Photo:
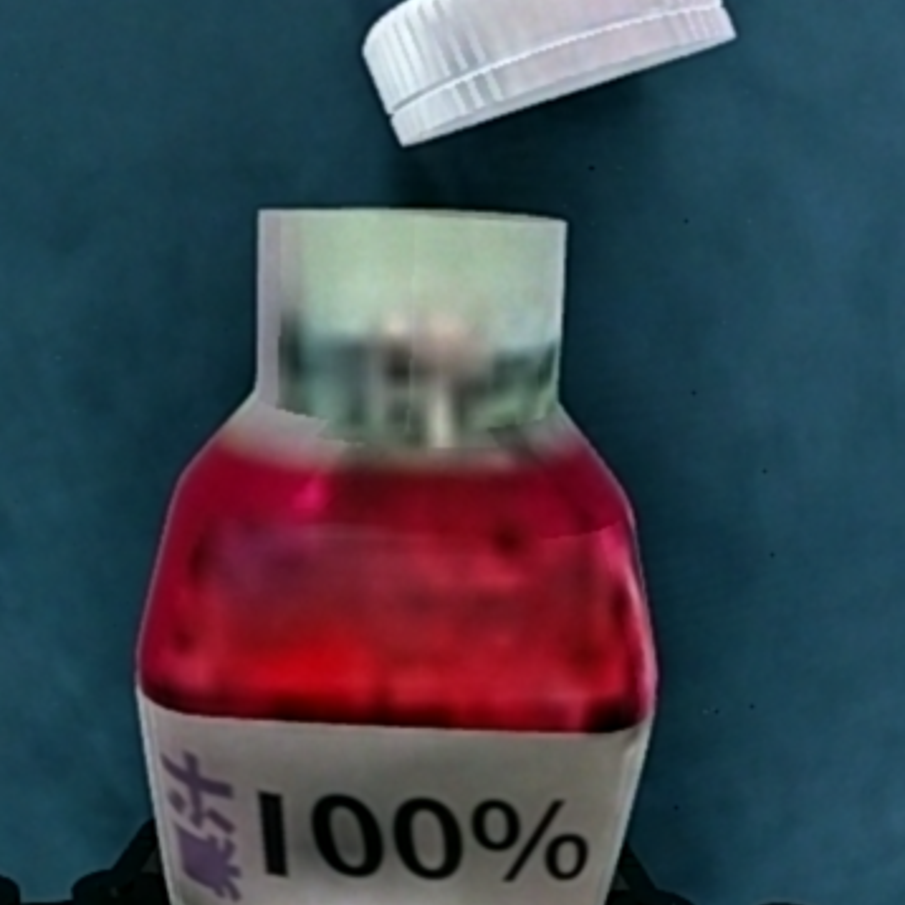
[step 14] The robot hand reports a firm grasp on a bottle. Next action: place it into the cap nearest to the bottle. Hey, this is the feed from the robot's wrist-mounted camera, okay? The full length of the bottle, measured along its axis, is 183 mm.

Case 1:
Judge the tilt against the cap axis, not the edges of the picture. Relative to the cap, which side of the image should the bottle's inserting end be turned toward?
Left

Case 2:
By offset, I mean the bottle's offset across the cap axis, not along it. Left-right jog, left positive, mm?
-21.1 mm

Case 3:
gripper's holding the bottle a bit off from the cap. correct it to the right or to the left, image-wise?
to the right

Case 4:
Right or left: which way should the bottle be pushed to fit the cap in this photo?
It should be pushed to the right.
